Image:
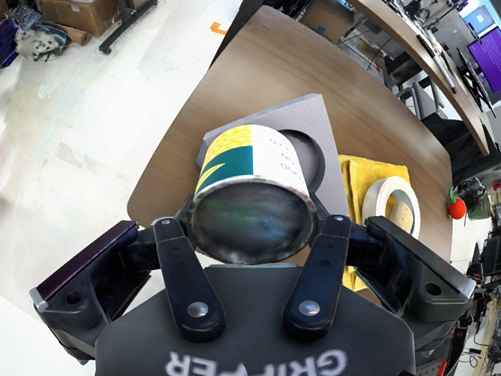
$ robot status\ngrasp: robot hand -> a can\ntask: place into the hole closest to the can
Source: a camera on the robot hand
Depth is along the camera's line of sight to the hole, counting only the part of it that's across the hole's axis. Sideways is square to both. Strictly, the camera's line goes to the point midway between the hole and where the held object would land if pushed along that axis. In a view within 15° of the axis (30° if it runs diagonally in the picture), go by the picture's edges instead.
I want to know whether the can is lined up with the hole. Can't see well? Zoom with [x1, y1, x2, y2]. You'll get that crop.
[110, 20, 400, 310]
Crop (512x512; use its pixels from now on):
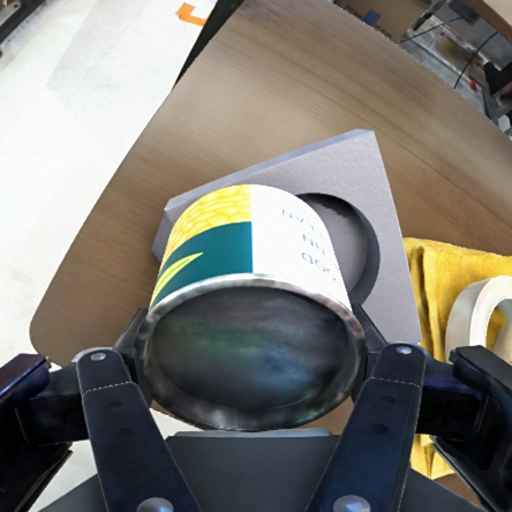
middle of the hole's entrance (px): (310, 266)
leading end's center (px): (249, 260)
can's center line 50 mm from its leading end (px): (250, 357)
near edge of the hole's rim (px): (281, 199)
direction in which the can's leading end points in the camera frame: [0.00, -0.63, 0.78]
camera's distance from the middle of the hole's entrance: 17.6 cm
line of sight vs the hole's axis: 24°
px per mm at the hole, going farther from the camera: 2.1
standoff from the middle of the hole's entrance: 12.7 mm
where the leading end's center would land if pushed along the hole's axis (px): (246, 249)
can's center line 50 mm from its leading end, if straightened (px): (264, 320)
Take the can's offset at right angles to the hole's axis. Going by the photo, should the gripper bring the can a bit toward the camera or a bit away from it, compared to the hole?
A bit away from the camera, 18.8 mm.
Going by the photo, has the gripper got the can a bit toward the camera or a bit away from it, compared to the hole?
A bit toward the camera, 18.8 mm.
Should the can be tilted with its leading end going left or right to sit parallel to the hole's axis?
left
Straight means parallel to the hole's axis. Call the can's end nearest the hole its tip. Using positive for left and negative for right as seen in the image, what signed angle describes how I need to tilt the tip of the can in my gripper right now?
10°
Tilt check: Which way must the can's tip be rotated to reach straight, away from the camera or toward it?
The tip must be rotated 12° away from the camera.
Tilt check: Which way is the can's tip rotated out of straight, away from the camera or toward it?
The tip is rotated 12° toward the camera.
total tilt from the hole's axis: 15°
